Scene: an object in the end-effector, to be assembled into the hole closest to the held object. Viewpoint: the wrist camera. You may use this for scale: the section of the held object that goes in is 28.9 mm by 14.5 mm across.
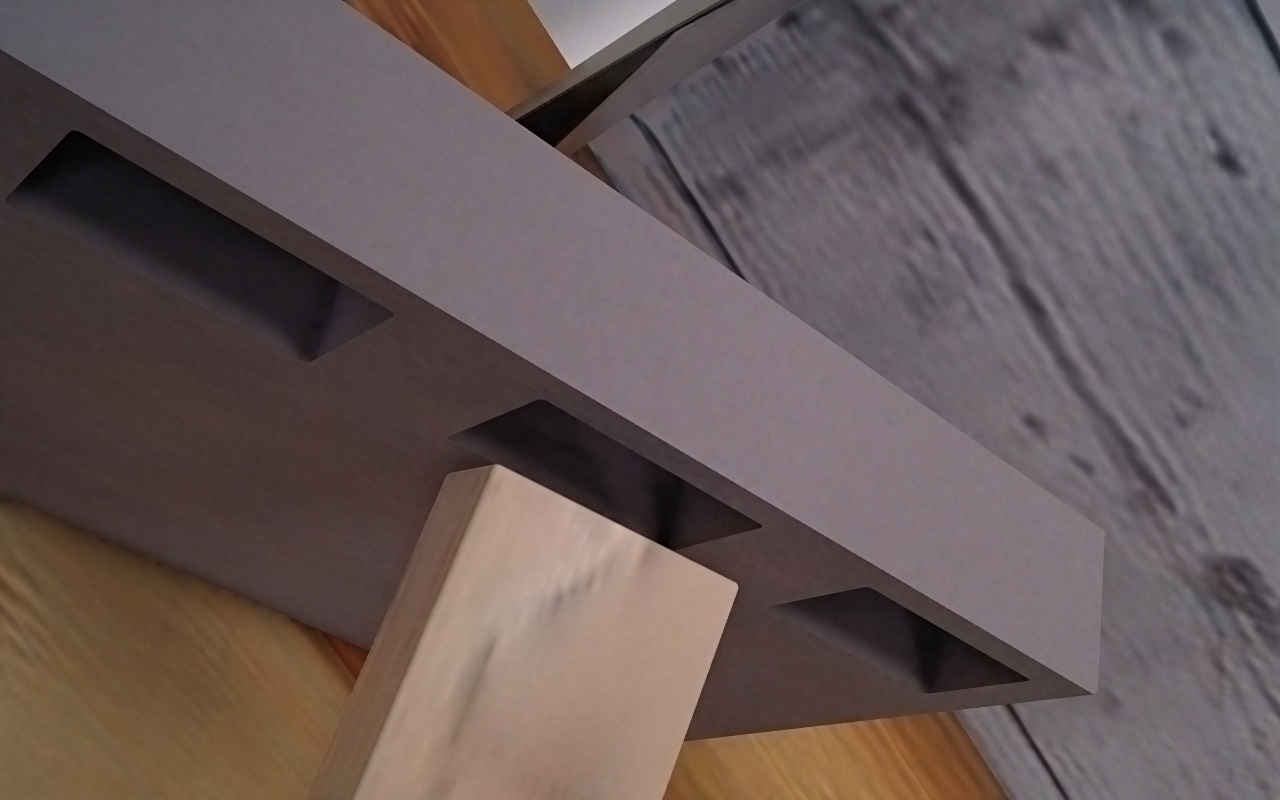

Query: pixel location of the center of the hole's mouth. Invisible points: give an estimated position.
(607, 482)

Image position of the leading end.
(593, 526)

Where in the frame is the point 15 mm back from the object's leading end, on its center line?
(537, 665)

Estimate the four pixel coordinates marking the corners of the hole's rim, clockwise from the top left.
(445, 437), (541, 398), (765, 526), (662, 553)

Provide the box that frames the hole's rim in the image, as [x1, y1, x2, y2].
[445, 398, 765, 553]

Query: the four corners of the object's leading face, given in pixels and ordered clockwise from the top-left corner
(446, 471), (497, 460), (742, 583), (675, 583)

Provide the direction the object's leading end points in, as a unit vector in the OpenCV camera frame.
[0.36, -0.89, 0.29]

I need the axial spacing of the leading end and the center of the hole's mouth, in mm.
6.0 mm

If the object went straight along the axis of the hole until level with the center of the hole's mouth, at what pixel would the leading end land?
(605, 474)

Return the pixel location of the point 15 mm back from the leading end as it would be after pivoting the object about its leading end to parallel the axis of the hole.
(561, 666)

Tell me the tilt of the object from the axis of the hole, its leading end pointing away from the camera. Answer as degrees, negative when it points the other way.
-11

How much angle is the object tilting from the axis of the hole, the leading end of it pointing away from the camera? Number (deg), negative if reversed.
-11

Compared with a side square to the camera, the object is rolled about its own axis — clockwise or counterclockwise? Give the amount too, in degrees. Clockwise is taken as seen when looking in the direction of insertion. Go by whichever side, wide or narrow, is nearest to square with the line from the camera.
Clockwise, 22°

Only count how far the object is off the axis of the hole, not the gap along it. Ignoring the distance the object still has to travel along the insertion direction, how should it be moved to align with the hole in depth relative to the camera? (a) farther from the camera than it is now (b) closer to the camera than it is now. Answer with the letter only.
a

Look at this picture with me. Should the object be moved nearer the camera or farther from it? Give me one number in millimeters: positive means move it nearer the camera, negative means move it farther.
-1.9 mm

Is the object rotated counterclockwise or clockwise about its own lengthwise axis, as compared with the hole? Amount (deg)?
Counterclockwise, 10°

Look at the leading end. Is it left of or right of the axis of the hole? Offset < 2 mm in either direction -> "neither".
neither

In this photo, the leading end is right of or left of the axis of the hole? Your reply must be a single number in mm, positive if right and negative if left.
-0.4
